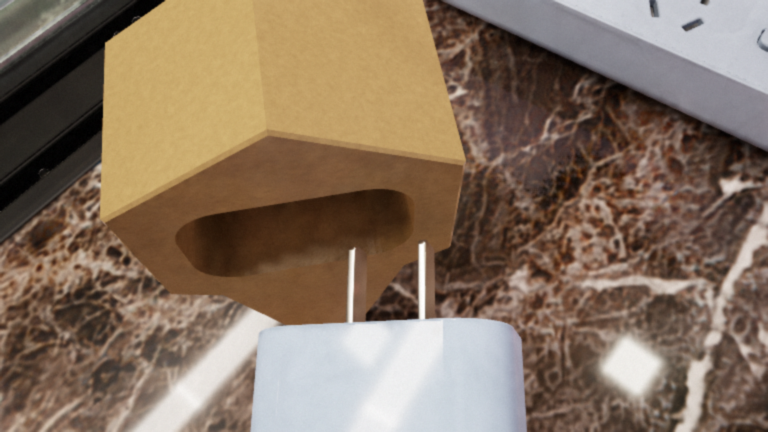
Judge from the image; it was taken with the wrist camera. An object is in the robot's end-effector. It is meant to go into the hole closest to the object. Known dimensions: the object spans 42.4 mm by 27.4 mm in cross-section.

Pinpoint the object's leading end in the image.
(391, 246)
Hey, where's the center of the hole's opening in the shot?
(300, 237)
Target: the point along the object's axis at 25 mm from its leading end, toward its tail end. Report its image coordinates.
(389, 391)
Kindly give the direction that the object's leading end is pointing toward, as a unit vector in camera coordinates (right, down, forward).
[0.02, -0.94, 0.35]
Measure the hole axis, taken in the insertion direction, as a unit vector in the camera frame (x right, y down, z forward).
[-0.17, -0.88, 0.44]
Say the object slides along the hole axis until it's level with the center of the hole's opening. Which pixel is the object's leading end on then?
(384, 211)
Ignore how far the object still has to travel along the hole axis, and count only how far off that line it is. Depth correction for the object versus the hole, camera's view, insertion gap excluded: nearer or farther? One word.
farther
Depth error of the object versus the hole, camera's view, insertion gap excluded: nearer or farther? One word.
nearer
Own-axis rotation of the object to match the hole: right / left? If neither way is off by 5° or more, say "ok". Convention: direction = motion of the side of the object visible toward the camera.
Right
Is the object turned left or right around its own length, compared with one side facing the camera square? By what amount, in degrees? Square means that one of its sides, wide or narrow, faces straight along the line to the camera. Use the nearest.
Left, 17.6°
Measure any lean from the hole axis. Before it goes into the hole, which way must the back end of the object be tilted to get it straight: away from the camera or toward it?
The back end must be tilted 6.4° toward the camera.
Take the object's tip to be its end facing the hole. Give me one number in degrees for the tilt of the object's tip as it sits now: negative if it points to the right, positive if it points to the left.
-10.7°
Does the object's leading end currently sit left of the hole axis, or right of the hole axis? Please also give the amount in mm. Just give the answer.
Right, 16.1 mm
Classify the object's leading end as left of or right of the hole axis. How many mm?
Right, 16.1 mm
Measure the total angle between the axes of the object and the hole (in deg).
12.5°
